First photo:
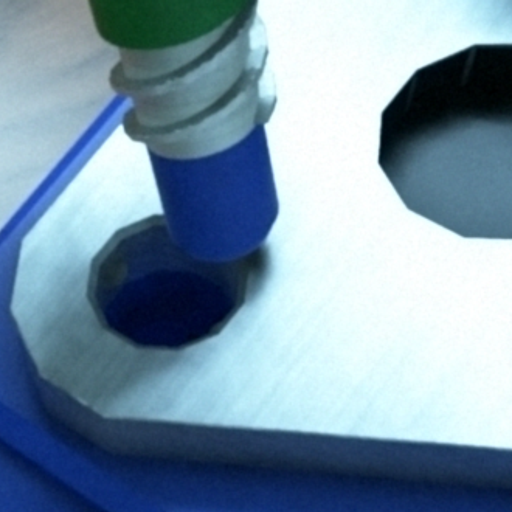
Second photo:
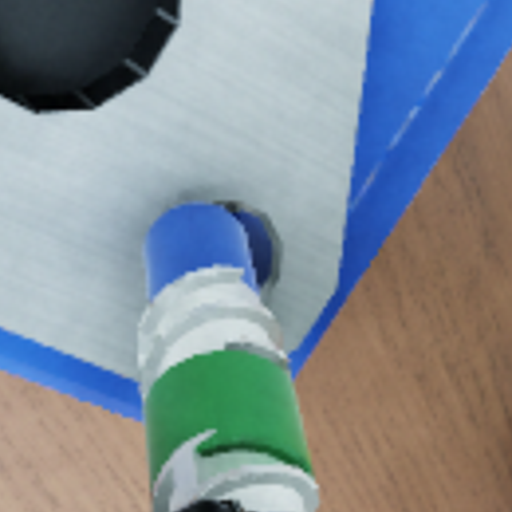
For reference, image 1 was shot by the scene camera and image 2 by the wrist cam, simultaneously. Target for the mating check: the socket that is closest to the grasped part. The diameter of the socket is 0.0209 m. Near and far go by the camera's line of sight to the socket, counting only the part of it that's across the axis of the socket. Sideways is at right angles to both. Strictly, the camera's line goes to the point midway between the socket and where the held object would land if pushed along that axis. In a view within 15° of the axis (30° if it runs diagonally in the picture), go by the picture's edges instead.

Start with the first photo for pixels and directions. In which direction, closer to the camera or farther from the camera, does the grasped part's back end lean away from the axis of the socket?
Farther
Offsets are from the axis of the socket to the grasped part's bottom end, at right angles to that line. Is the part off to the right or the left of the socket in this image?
The right
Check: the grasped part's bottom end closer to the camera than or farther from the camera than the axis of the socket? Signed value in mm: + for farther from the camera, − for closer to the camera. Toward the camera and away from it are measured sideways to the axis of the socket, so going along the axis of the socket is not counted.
5.4
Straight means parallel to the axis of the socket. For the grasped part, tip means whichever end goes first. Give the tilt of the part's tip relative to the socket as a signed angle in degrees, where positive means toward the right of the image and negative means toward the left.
+11°
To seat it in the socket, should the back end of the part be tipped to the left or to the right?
right
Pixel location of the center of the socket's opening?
(166, 280)
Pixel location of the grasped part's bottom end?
(226, 232)
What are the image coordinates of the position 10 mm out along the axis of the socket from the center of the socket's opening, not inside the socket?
(165, 245)
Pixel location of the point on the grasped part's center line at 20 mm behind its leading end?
(201, 122)
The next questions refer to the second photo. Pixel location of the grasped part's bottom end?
(193, 235)
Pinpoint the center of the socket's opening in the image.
(216, 268)
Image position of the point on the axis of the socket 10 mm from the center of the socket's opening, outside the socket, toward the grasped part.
(241, 294)
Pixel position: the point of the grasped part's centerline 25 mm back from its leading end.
(209, 339)
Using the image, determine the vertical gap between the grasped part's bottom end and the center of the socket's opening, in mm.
4.1
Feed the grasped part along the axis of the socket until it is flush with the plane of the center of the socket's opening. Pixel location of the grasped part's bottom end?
(183, 226)
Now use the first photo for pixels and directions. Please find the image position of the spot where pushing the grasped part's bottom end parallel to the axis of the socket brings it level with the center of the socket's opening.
(225, 246)
